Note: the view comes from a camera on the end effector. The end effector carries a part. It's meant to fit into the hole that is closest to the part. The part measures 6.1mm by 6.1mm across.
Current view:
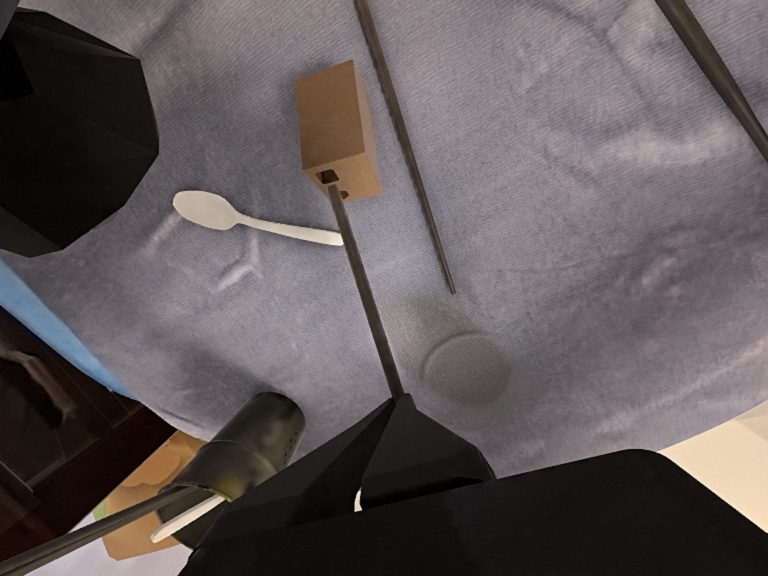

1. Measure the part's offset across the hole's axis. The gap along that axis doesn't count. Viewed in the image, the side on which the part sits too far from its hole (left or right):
Right
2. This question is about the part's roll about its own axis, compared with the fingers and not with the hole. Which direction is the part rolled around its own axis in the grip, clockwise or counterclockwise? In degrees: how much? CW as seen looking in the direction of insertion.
Unclear from this view: probably between 17.0° clockwise and 17.0° counterclockwise. I'd look again from closer, or from another side.
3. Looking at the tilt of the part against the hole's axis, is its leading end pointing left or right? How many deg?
Left, 10.3°
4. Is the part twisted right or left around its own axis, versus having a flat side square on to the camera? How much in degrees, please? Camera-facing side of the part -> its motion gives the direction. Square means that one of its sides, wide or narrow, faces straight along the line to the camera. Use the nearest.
Hard to tell from this view: somewhere between 11.0° left and 22.0° right. A closer look or another angle would help.
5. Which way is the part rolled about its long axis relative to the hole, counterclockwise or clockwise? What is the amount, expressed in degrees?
Hard to tell from this view: somewhere between 27.0° clockwise and 7.0° counterclockwise. A closer look or another angle would help.
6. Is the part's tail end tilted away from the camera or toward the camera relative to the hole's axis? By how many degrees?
Toward, 2.3°
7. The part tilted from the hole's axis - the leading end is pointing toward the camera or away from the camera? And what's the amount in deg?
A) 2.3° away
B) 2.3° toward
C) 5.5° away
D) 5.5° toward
A
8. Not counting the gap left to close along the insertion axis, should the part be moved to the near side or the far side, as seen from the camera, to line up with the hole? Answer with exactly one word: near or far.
far
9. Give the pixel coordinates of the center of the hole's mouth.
(327, 176)
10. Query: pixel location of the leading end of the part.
(332, 186)
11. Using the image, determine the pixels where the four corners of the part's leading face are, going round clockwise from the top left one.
(325, 185), (335, 182), (338, 188), (328, 191)
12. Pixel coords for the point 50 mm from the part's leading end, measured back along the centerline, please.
(359, 272)
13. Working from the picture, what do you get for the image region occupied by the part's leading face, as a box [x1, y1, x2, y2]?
[325, 182, 338, 191]
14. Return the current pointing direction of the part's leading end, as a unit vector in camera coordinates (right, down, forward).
[-0.31, -0.93, 0.17]
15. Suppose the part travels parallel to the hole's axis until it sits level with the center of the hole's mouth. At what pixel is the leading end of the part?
(330, 172)
